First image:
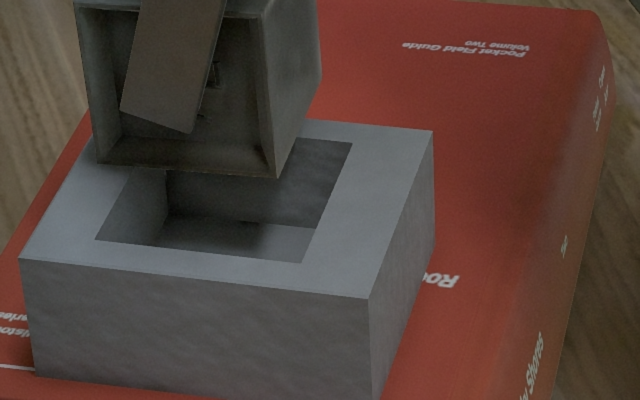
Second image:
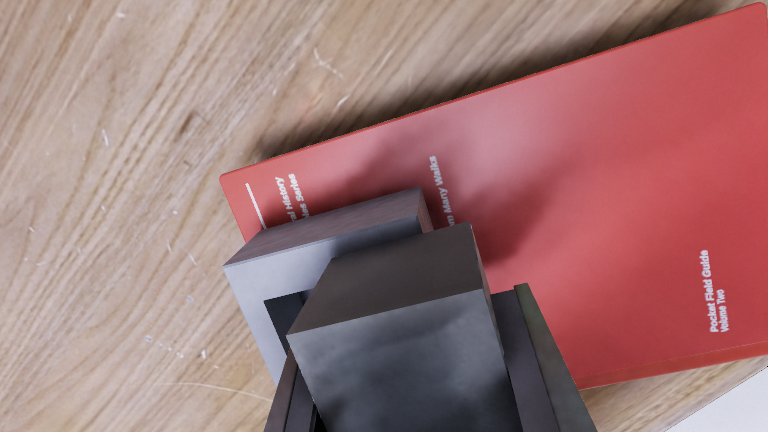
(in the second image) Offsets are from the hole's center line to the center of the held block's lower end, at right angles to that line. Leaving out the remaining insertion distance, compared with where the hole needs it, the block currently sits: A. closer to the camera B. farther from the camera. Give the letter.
A

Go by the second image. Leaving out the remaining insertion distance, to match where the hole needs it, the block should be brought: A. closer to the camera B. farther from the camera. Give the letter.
B

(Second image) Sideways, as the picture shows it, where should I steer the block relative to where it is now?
Further left
